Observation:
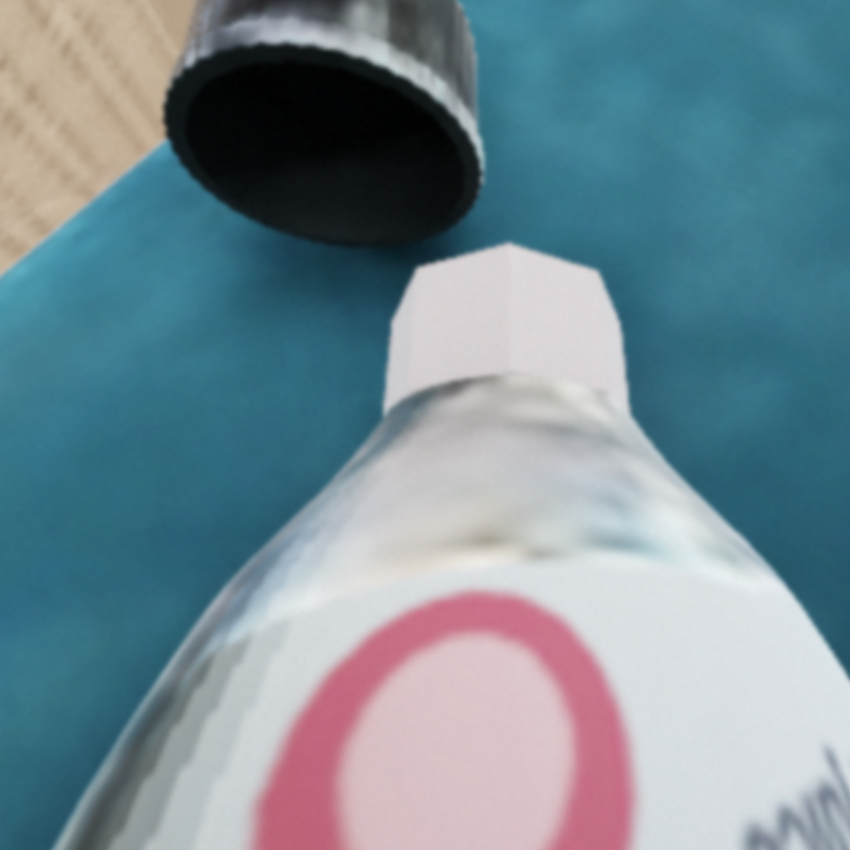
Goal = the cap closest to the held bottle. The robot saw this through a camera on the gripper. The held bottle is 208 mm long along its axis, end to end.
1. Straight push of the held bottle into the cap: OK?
No. Swing the held bottle's rear end 9° to the far side, pivoting on its leading end. Move the held bottle 20.7 mm left and 7.1 mm to the near side. Then push it straight in.
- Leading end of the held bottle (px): (508, 321)
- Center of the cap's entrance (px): (334, 168)
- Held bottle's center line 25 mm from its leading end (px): (509, 516)
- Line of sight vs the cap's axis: 53°
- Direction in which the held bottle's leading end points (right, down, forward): [-0.05, -0.89, 0.46]
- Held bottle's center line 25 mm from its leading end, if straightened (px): (510, 524)
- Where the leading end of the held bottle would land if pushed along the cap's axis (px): (507, 223)
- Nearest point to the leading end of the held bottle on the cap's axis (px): (324, 279)
